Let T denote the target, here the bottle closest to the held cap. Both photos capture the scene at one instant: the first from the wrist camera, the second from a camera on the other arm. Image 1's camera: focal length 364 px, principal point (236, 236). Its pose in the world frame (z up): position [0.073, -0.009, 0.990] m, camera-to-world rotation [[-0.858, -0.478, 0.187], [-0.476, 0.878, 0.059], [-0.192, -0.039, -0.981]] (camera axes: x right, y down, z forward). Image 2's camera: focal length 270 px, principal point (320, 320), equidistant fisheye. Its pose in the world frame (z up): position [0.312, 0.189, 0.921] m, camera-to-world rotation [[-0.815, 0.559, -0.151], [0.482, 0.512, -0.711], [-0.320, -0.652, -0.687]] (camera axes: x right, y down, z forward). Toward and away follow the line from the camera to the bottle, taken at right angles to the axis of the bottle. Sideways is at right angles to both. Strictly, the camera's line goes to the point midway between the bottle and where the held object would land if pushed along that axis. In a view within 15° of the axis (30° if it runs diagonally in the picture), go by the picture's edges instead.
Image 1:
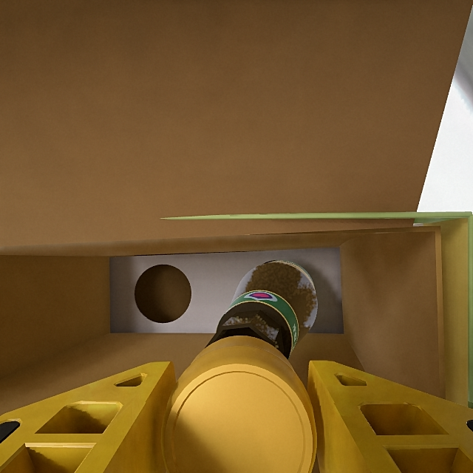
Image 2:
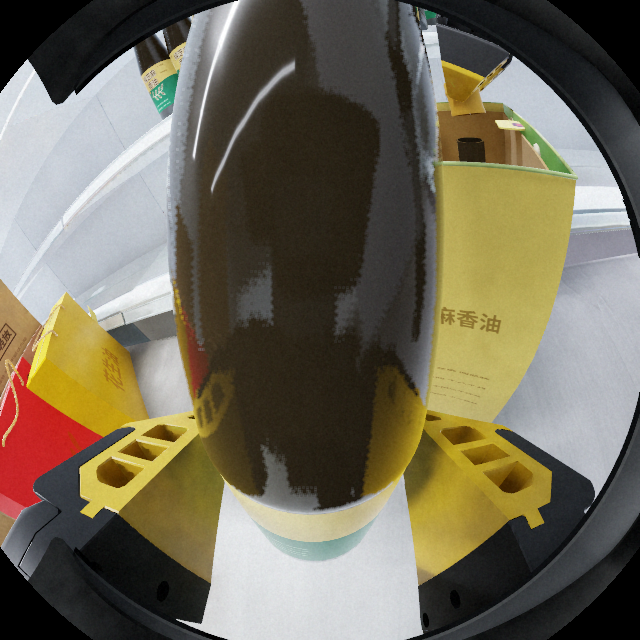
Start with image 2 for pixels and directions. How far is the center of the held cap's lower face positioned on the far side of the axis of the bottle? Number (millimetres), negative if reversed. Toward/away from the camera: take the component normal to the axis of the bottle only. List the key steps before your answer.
Image 2: leading end at (468, 114), bottle at (469, 139)
Image 1: leading end at (240, 394), bottle at (240, 361)
Let g be the gap along the axis, d the offset away from image 2's camera, and s the offset to the right in image 2
s ≈ 2.3 mm
In image 2 it looks 25.7 mm out along the axis: 0.98 g + 0.22 d = 25.7
In image 1 it looks 5.2 mm across the axis (right is positive): 0.82 d + 0.57 s = 5.2
Solving: g = 25.2 mm, d = 4.7 mm
So: 4.7
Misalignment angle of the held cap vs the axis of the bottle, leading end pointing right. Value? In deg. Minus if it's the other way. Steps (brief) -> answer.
Leading end at (468, 114)
10 mm back along its center line: (466, 104)
If it were straight, that would be at (467, 104)
The difference has a component of 1.1 px left
At about 1.04 px/mm, that's 1.1 / 1.04 = 1.1 mm
Its tail end leans asin(1.1 / 10) = 6° that way, so its leading end points right
So: 6
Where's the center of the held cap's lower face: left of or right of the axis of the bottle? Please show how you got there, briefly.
Leading end at (468, 114), bottle at (469, 139)
Gap along the axis ≈ 25.3 mm
Pushed straight on, it lands at (472, 139)
Its miss has a component of 2.3 px right
Scale that way ≈ 1.0 px/mm
Offset = 2.3 / 1.0 = 2.3 mm
So: Right
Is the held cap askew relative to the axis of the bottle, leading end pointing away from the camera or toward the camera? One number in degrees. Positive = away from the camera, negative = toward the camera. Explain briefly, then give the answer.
If it were straight, the held cap would be seen about 82° from end-on
It's seen about 92° from end-on
Its tail end leans 92 - 82 = 10° away from the camera, so its leading end points toward the camera
So: -10
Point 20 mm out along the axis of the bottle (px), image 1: (228, 380)
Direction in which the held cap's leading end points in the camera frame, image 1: [0.03, 0.16, 0.99]
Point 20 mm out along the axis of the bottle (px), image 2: (467, 120)
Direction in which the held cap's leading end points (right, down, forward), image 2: [0.33, 0.78, 0.53]
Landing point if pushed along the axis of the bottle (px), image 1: (253, 367)
